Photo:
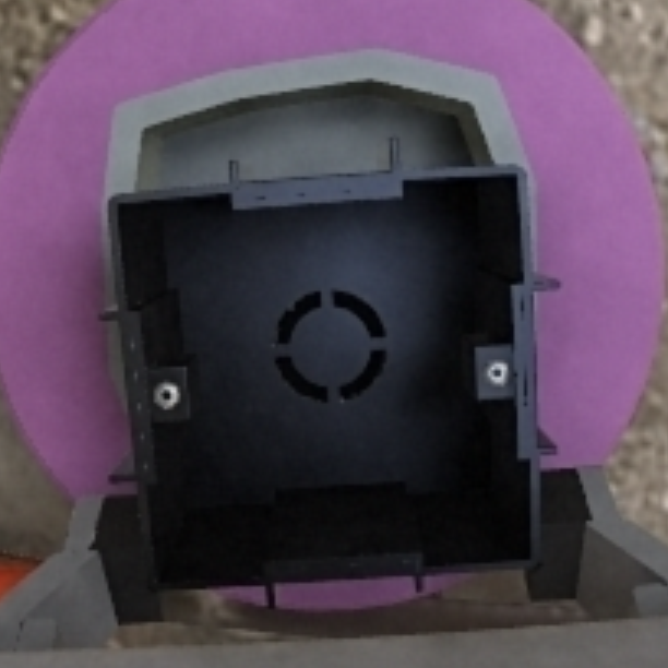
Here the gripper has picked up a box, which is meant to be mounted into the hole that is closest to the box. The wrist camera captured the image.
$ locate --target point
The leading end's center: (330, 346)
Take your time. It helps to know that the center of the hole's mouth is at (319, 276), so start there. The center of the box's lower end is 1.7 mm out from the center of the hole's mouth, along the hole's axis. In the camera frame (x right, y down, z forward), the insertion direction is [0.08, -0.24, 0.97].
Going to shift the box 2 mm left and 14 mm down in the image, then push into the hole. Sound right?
Not yet. That move goes the wrong way. Move the box 2 mm left and 14 mm up in the image. Then slide it straight in.
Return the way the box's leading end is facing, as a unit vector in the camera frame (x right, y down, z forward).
[0.07, -0.24, 0.97]
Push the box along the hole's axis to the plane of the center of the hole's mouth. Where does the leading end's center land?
(330, 345)
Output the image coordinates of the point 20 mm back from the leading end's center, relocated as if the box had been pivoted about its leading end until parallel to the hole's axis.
(329, 360)
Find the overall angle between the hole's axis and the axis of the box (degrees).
1
